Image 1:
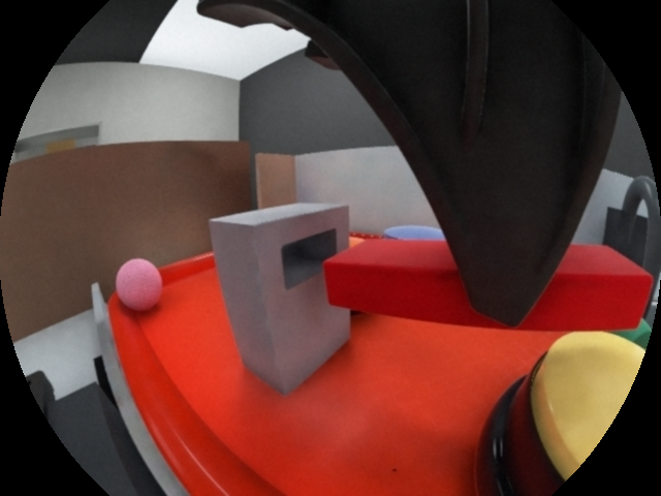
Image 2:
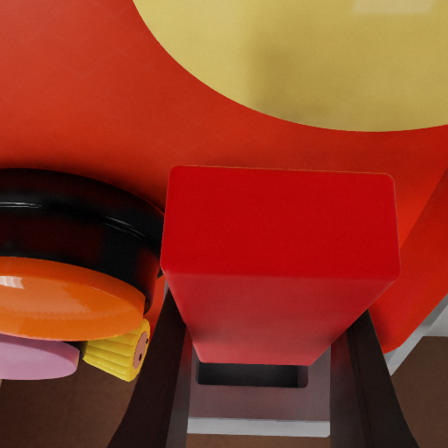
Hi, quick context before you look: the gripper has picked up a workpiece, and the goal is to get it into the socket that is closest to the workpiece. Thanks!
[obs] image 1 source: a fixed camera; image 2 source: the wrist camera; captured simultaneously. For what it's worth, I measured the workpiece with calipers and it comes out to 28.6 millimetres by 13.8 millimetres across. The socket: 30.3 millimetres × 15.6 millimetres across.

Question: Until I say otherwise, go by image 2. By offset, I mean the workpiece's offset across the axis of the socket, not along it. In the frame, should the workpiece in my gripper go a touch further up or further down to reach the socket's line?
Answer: down
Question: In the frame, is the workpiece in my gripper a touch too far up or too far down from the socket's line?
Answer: up
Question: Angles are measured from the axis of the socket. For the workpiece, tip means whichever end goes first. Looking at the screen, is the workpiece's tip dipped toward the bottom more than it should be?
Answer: No
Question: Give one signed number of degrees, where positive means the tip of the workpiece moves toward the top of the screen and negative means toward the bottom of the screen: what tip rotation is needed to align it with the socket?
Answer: -6
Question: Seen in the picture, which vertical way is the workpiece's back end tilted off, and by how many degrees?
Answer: Down, 6°
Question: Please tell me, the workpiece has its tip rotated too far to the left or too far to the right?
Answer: Too far to the right.
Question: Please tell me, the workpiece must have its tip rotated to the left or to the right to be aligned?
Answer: To the left.
